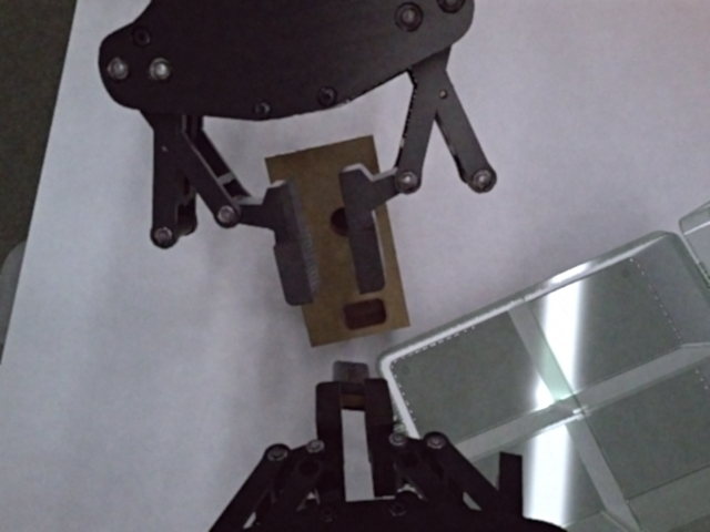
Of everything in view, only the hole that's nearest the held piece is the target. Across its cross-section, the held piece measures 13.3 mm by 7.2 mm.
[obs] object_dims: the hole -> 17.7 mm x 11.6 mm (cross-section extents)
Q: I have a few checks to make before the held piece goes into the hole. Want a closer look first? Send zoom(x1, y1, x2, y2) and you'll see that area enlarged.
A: zoom(280, 270, 440, 430)
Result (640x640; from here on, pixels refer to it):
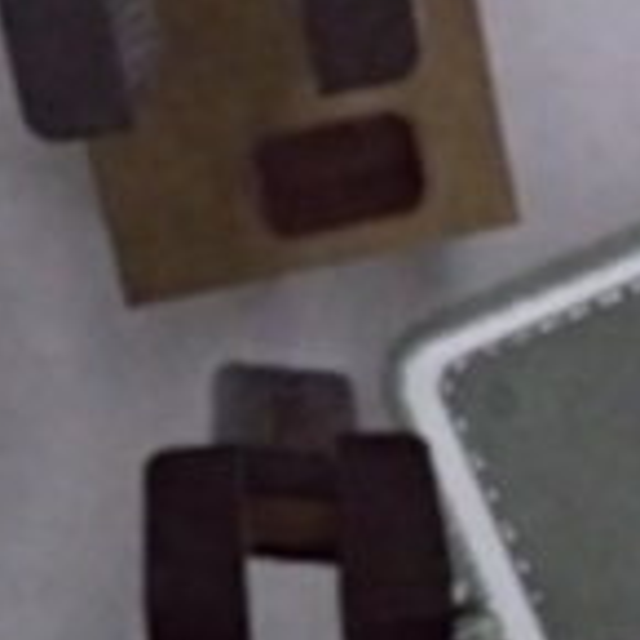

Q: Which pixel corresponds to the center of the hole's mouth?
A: (339, 175)

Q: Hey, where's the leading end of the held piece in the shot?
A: (279, 402)

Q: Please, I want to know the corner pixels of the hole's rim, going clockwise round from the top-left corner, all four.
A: (245, 141), (410, 105), (432, 208), (268, 244)

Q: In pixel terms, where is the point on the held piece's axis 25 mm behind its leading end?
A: (293, 546)

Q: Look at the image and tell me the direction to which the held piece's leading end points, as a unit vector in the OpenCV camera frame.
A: [-0.05, -0.26, 0.96]

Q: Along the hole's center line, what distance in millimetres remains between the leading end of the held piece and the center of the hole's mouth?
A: 33 mm

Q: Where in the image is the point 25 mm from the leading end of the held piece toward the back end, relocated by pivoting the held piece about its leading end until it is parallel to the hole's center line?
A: (292, 542)

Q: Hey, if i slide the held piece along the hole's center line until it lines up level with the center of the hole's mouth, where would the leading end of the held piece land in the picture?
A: (267, 263)

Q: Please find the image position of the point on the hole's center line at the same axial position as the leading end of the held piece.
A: (364, 300)

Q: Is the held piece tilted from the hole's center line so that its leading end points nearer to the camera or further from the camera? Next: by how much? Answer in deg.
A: nearer, 0.9°

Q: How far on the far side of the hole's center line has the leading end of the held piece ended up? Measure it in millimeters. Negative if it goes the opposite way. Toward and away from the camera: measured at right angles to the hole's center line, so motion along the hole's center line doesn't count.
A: 9

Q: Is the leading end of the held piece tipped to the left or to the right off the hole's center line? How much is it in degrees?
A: left, 0.1°

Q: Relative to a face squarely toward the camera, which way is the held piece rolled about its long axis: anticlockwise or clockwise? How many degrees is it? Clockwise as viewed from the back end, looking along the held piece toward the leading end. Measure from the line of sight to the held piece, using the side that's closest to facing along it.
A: clockwise, 12.1°

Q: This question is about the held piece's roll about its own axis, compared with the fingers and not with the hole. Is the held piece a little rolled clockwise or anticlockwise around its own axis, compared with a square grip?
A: clockwise

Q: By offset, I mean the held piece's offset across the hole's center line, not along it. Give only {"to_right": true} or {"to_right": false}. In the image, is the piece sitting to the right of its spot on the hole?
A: {"to_right": false}

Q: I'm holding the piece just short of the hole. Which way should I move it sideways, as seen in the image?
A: Right.

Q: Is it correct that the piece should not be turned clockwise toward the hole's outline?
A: Yes

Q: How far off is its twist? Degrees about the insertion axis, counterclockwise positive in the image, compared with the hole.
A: -19.0
